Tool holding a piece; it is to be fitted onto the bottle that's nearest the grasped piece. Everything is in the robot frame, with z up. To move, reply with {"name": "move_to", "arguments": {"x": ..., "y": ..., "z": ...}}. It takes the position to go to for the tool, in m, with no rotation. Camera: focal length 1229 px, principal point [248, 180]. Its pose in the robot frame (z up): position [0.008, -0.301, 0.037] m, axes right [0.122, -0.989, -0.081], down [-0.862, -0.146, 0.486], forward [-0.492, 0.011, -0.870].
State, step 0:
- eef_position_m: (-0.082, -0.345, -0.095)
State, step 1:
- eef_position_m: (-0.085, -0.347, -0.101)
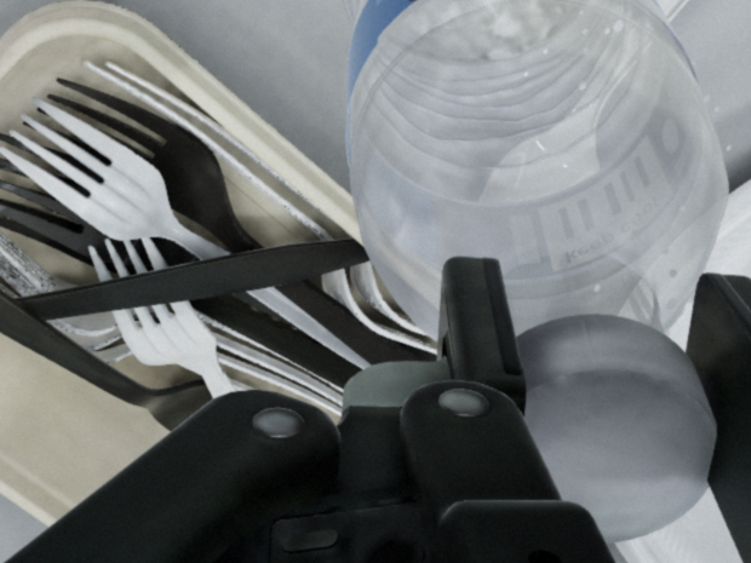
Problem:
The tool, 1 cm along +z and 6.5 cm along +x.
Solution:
{"name": "move_to", "arguments": {"x": -0.020, "y": -0.347, "z": -0.091}}

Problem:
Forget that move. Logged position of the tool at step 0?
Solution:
(-0.082, -0.345, -0.095)
